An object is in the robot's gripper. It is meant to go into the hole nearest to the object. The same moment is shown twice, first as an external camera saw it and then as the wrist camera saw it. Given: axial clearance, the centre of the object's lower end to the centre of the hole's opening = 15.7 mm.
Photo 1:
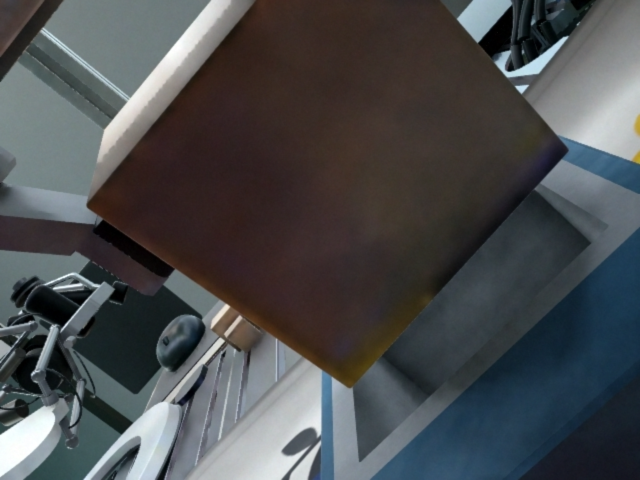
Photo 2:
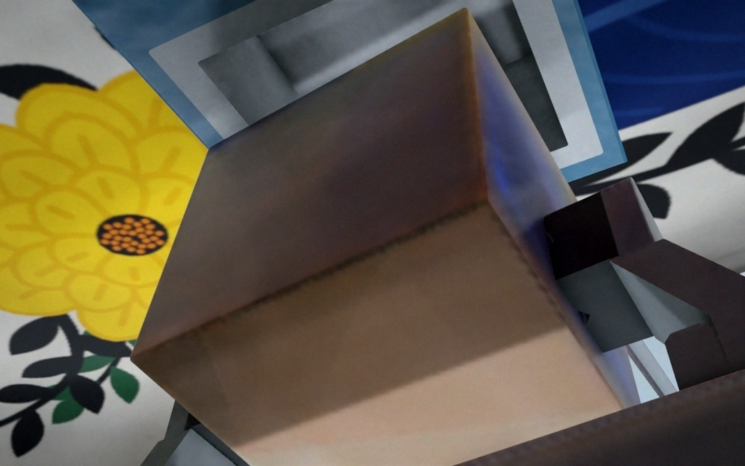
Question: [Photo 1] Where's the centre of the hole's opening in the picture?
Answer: (445, 289)
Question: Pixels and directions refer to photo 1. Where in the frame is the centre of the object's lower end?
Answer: (398, 221)
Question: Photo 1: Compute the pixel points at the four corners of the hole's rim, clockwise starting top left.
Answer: (507, 163), (609, 225), (359, 463), (347, 327)
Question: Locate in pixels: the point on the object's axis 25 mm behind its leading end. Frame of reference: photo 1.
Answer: (319, 151)
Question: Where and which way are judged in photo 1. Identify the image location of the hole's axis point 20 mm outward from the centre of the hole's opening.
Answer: (377, 229)
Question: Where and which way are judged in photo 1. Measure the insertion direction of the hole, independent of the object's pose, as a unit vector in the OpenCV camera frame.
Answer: [0.75, 0.64, 0.18]
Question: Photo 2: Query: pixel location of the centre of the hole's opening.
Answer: (397, 107)
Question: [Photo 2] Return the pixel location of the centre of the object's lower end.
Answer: (407, 190)
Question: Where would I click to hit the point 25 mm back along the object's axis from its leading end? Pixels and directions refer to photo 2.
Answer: (405, 270)
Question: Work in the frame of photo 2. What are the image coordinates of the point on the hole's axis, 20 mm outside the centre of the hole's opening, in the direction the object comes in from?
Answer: (408, 176)
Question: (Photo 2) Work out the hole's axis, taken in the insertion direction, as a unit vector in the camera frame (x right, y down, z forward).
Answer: [-0.08, -0.77, 0.63]
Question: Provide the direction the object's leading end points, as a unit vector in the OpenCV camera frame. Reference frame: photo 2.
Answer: [0.05, -0.63, 0.78]
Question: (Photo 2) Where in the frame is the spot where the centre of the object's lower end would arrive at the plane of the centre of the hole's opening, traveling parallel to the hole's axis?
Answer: (399, 137)
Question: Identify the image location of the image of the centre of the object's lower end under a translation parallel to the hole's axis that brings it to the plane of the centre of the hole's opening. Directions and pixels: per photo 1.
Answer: (448, 266)
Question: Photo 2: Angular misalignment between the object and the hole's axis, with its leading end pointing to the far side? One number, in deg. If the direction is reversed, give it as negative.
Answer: 13
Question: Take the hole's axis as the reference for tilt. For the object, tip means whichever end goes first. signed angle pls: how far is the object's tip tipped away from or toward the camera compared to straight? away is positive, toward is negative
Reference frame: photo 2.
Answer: +13°
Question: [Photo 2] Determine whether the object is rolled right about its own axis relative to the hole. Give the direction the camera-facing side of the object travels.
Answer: No
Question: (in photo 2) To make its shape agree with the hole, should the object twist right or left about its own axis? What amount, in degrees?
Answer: 7° right
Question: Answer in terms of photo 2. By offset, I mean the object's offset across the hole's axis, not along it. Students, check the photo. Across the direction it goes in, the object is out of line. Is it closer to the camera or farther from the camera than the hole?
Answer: Farther
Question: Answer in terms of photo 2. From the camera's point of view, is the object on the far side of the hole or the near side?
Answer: The far side
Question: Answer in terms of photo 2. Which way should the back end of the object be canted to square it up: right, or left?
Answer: It should be canted right.
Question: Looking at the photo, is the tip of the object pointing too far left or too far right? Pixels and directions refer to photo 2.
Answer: It's pointing too far right.
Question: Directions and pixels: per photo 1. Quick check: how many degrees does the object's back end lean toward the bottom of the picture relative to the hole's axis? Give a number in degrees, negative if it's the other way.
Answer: 0
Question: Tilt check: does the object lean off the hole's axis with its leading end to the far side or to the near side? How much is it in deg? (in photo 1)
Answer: 14° to the far side
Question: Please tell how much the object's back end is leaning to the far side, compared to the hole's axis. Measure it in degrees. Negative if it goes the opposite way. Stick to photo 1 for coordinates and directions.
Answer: -14
